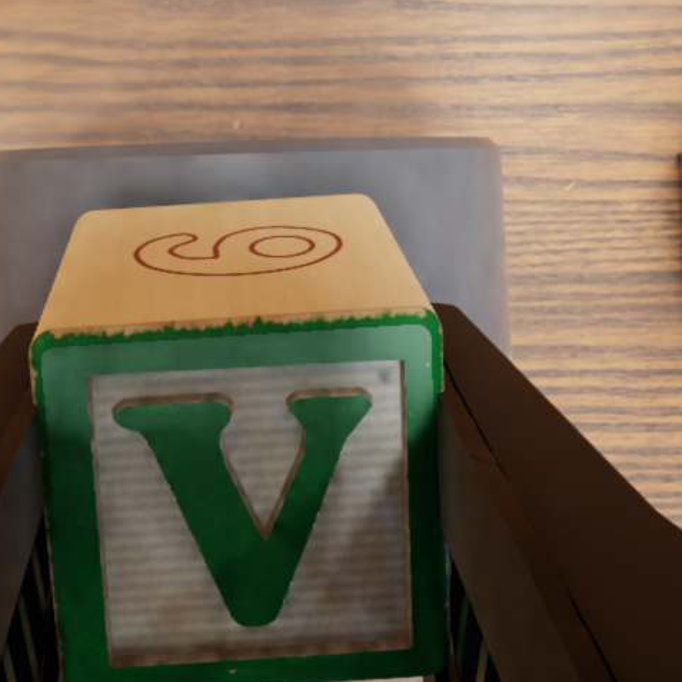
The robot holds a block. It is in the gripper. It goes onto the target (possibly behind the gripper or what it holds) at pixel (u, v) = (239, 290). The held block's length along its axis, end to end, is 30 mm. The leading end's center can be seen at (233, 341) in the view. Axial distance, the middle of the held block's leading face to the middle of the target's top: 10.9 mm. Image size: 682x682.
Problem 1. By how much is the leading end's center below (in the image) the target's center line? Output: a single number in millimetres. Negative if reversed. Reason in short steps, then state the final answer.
Leading end at (233, 341), target at (239, 290)
Gap along the axis ≈ 10.9 mm
Pushed straight on, it lands at (232, 325)
Its miss has a component of 34.9 px toward the bottom of the picture
Scale that way ≈ 9.22 px/mm
Offset = 34.9 / 9.22 = 3.8 mm
Answer: +3.8
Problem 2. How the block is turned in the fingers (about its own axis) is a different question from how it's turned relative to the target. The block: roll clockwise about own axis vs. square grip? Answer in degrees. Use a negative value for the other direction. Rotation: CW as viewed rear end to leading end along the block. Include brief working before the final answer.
Across its leading end, its midline runs from (86, 350) to (380, 332)
Square in the fingers, that would run from (86, 348) to (380, 334)
So it's rolled about 1° anticlockwise
Answer: -1
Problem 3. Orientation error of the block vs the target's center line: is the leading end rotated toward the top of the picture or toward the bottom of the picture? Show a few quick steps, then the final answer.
Leading end at (233, 341)
30 mm back along its center line: (246, 514)
If it were straight, that would be at (237, 409)
The difference has a component of 109.0 px toward the bottom of the picture
At about 14.24 px/mm, that's 109.0 / 14.24 = 7.7 mm
Its rear end leans asin(7.7 / 30) = 15° that way, so its leading end points toward the top of the picture
Answer: Up
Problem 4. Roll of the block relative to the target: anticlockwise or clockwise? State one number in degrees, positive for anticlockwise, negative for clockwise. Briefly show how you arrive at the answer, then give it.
Across its leading end, its midline runs from (86, 350) to (380, 332)
Matched to the target, that would run from (86, 346) to (380, 336)
So it's rolled about 2° anticlockwise
Answer: +2
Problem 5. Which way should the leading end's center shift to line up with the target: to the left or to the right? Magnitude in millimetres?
Right, 0.8 mm
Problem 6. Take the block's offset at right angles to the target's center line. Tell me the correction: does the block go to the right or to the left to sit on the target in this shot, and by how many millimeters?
To the right, 0.8 millimeters
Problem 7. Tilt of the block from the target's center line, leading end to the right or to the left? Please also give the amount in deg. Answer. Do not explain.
Left, 1 degree
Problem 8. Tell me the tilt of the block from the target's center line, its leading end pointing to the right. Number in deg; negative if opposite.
-1
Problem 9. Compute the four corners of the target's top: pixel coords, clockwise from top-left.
(157, 146), (312, 141), (324, 436), (165, 441)
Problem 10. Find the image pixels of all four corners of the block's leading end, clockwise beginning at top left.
(73, 209), (375, 189), (385, 467), (98, 485)
